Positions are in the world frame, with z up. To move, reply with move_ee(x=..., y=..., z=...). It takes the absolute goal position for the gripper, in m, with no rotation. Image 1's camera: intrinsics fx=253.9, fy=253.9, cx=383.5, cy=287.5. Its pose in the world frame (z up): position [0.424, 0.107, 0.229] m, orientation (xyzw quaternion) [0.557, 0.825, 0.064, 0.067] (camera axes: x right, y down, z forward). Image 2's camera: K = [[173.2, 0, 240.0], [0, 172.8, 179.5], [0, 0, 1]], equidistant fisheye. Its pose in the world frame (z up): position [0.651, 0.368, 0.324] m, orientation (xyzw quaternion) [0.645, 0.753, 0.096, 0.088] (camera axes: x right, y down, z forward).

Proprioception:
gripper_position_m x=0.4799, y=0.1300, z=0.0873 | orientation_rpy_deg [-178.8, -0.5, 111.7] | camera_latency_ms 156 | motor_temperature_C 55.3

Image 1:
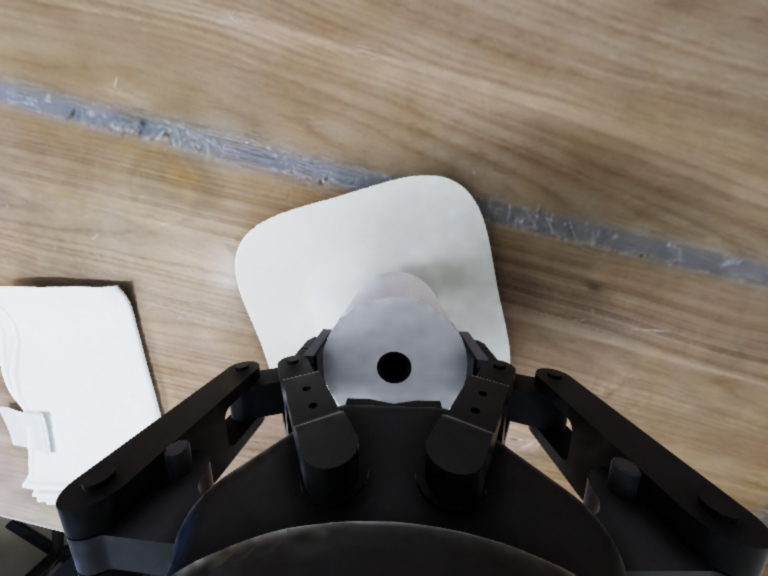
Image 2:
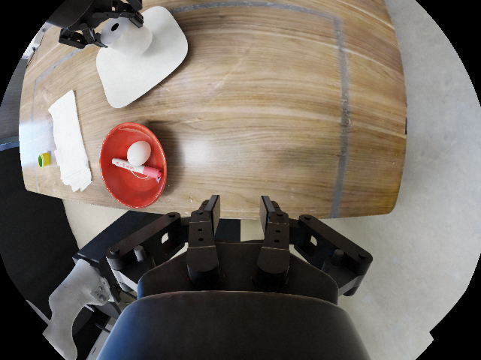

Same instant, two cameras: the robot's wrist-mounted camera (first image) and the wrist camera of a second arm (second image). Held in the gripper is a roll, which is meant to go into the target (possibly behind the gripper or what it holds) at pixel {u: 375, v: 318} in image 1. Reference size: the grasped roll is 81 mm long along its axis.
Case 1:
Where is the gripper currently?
x=0.4799, y=0.1300, z=0.0873
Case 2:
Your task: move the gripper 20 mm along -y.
move_ee(x=0.4799, y=0.1100, z=0.0873)
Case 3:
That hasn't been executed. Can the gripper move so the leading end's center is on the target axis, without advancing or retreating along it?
move_ee(x=0.4946, y=0.1174, z=0.0873)
